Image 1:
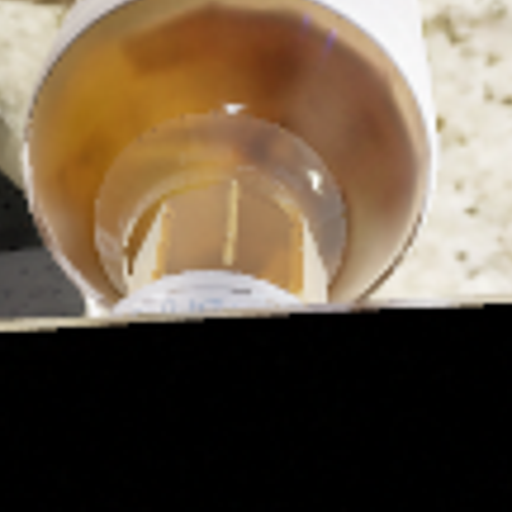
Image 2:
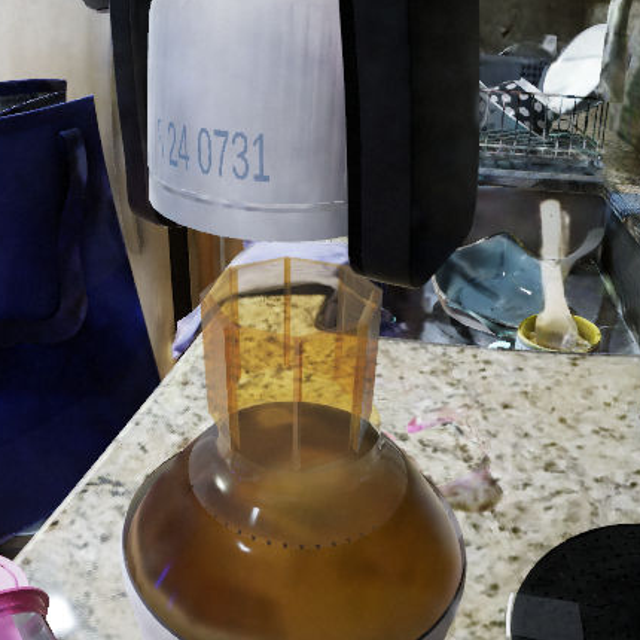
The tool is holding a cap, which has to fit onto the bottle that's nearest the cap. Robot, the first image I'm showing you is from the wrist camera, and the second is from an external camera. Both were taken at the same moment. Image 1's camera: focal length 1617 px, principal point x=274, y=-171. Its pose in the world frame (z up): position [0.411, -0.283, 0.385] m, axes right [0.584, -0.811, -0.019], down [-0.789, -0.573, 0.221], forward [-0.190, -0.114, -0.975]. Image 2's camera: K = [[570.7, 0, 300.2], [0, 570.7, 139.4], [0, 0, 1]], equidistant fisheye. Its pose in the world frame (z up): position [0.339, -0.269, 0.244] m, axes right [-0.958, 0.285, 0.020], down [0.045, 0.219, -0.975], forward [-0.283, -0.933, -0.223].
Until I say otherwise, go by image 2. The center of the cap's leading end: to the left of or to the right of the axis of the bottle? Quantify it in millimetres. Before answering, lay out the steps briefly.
Leading end at x=272, y=196, bottle at x=292, y=293
Gap along the axis ≈ 15.5 mm
Pushed straight on, it lands at x=271, y=305
Its miss has a component of 20.4 px to the left
Scale that way ≈ 7.28 px/mm
Offset = 20.4 / 7.28 = 2.8 mm
Answer: left, 2.8 mm

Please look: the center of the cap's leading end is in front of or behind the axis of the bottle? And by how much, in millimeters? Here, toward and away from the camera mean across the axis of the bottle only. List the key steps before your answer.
Image 2: leading end at x=272, y=196, bottle at x=292, y=293
Image 1: leading end at x=215, y=391, bottle at x=223, y=354
Let g be the gap along the axis, d the offset away from image 2's camera, and s the offset to the right in image 2
s ≈ -2.8 mm
In image 2 it looks 11.9 mm out along the axis: 0.88 g + 0.47 d + 0.01 s = 11.9
In image 1 it looks -0.5 mm across the axis (right is positive): 0.7 d - 0.72 s = -0.5
Solving: g = 15.5 mm, d = -3.6 mm
Answer: in front, 3.6 mm

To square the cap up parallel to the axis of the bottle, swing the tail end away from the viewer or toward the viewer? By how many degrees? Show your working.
If it were straight, the cap would be seen about 71° from end-on
It's seen about 72° from end-on
Its tail end leans 72 - 71 = 1° away from the viewer, so its leading end points toward the viewer
Answer: toward, 1°

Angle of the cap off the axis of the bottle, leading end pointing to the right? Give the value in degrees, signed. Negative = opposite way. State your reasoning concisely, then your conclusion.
Leading end at x=272, y=196
20 mm back along its center line: x=279, y=35
If it were straight, that would be at x=273, y=35
The difference has a component of 5.7 px to the right
At about 8.44 px/mm, that's 5.7 / 8.44 = 0.7 mm
Its tail end leans asin(0.7 / 20) = 2° that way, so its leading end points to the left
Answer: -2
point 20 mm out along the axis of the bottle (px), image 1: x=214, y=451
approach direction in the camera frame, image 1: [0.02, -0.22, 0.98]
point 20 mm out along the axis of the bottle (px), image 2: x=294, y=155
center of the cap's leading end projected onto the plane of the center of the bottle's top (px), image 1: x=222, y=320

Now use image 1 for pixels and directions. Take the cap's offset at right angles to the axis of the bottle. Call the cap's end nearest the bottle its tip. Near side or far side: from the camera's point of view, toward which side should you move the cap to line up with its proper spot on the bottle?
Far side

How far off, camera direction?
4.5 mm too close to the camera.
